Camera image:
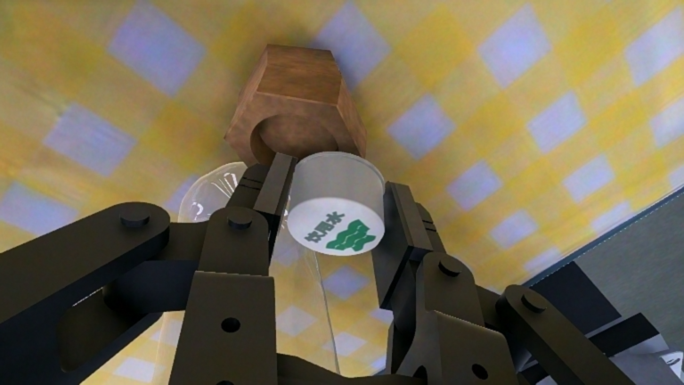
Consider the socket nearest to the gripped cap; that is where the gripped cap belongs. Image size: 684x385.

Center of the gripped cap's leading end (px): (337,185)
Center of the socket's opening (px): (294,150)
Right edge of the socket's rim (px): (338,159)
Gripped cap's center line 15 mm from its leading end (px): (332,222)
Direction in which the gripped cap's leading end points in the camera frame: [0.09, -0.77, 0.63]
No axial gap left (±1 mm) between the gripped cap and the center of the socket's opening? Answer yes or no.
No
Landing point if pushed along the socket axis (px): (341,153)
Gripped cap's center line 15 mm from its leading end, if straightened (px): (332,221)
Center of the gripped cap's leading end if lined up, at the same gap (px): (286,181)
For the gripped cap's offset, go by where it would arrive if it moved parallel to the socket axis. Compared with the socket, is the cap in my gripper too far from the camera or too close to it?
It's too close to the camera.
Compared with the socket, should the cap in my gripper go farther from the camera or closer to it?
It should go farther from the camera.
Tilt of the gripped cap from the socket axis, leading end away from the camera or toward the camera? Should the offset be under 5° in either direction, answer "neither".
neither
